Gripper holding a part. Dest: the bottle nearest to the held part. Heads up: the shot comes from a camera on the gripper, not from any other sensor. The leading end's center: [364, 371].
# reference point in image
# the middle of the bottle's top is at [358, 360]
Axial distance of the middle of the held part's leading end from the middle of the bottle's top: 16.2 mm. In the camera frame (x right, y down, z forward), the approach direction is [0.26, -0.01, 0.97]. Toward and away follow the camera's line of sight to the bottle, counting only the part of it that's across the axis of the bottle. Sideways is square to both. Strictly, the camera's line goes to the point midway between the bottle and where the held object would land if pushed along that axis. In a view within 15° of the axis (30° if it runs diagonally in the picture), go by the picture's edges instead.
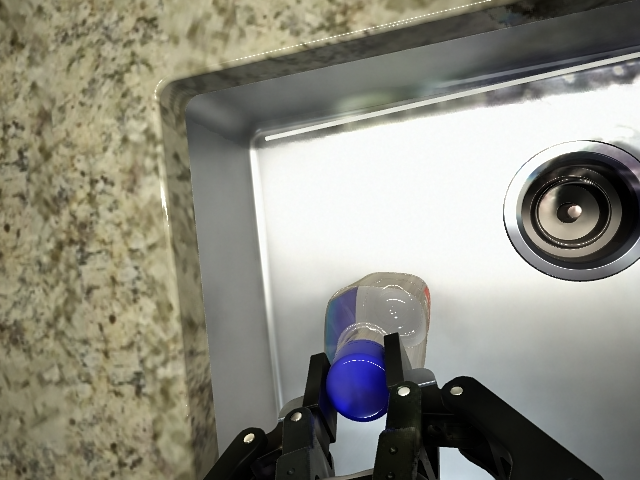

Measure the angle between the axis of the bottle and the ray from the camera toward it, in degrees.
19
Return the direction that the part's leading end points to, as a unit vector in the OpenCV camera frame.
[0.18, -0.08, 0.98]
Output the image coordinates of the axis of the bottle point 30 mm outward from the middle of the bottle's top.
[346, 379]
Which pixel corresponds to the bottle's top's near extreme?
[371, 340]
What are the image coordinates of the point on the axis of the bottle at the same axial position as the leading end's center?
[352, 370]
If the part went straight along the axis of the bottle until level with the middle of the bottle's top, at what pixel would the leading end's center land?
[369, 361]
